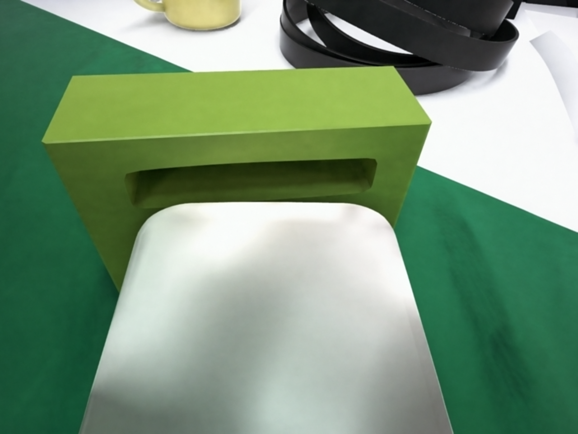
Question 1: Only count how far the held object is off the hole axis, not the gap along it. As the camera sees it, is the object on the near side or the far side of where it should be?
the far side
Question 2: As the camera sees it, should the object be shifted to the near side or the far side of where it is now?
the near side
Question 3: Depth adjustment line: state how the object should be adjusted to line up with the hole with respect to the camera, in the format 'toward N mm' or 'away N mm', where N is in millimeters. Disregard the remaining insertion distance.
toward 5.2 mm
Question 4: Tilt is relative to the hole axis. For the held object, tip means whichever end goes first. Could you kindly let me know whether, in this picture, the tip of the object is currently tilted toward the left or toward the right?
The tip is tilted toward the right.
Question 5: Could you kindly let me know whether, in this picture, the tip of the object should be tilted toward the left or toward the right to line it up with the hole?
The tip should be tilted toward the left.
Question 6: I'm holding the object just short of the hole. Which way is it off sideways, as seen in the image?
Right.
